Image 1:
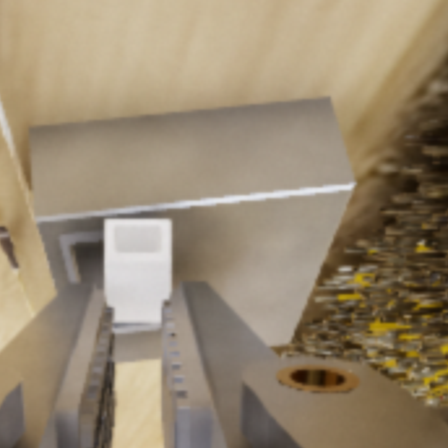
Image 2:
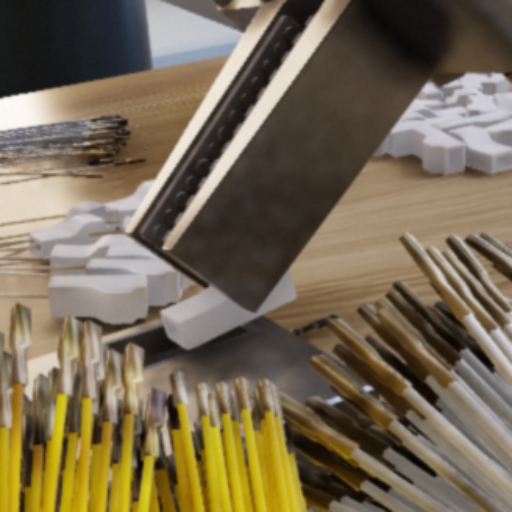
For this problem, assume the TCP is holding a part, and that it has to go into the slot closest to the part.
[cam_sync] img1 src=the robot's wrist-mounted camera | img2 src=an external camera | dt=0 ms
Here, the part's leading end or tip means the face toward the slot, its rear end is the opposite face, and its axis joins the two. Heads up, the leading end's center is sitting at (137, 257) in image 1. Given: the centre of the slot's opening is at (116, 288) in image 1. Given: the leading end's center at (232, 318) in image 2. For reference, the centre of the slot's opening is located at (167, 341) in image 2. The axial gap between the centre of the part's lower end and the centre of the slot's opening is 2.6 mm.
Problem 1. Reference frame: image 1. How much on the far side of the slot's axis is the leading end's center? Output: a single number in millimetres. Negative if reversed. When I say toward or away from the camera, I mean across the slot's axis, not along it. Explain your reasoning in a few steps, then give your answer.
Image 1: leading end at (137, 257), slot at (116, 288)
Image 2: leading end at (232, 318), slot at (167, 341)
Let g be the gap along the axis, d the offset away from image 1's camera, and s the offset to the right in image 1
s ≈ 4.4 mm
In image 1 it looks -4.8 mm out along the axis: 0.85 g + 0.52 d - 0.01 s = -4.8
In image 2 it looks 14.0 mm across the axis (right is positive): -0.9 d + 0.43 s = 14.0
Solving: g = 2.6 mm, d = -13.5 mm
=> -13.5

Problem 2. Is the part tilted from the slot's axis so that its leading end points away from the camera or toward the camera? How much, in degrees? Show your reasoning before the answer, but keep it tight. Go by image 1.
If it were straight, the part would be seen about 56° from end-on
It's seen about 65° from end-on
Its rear end leans 65 - 56 = 9° away from the camera, so its leading end points toward the camera
=> Toward, 9°

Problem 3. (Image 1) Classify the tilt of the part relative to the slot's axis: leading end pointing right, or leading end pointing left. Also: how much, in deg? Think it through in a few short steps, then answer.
Leading end at (137, 257)
10 mm back along its center line: (137, 313)
If it were straight, that would be at (144, 309)
The difference has a component of 6.8 px left
At about 6.12 px/mm, that's 6.8 / 6.12 = 1.1 mm
Its rear end leans asin(1.1 / 10) = 6° that way, so its leading end points right
=> Right, 6°

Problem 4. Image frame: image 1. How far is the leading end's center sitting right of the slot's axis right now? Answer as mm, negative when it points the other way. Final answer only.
4.4
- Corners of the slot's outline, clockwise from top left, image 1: (68, 244), (153, 235), (154, 323), (88, 330)
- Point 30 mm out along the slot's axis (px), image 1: (133, 439)
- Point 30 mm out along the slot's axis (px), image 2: (151, 208)
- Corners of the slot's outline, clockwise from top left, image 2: (88, 350), (214, 309), (248, 331), (116, 376)
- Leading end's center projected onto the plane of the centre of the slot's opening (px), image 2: (232, 329)
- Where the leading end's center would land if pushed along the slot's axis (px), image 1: (135, 244)
